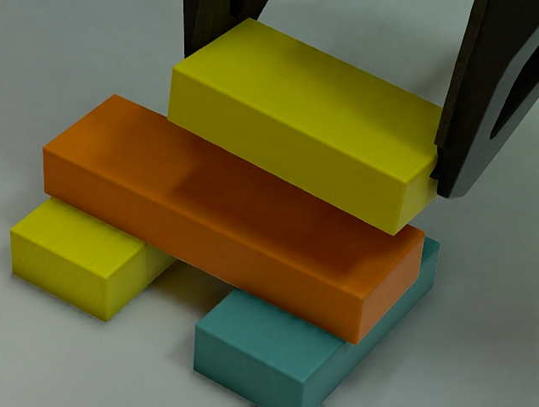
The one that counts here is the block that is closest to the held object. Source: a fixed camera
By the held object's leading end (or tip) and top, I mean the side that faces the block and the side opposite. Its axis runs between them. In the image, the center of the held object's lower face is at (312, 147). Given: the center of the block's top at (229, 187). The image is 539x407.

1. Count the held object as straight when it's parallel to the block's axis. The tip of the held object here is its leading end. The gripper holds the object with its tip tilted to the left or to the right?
The tip is tilted to the left.

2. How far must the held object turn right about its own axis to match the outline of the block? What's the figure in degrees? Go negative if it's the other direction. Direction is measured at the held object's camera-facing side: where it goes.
+1

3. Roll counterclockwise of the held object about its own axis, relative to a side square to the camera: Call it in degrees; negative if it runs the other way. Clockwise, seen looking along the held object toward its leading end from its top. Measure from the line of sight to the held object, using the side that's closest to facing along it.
-27

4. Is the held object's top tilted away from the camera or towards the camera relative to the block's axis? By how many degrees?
1° away

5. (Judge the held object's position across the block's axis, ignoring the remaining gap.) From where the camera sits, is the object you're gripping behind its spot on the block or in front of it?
In front

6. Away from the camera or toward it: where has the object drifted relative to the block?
Toward it
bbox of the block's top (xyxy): [41, 92, 426, 299]
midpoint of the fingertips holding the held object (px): (322, 124)
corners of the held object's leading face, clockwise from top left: (165, 120), (241, 68), (461, 175), (393, 237)
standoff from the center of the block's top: 2.0 cm
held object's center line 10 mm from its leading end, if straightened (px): (316, 110)
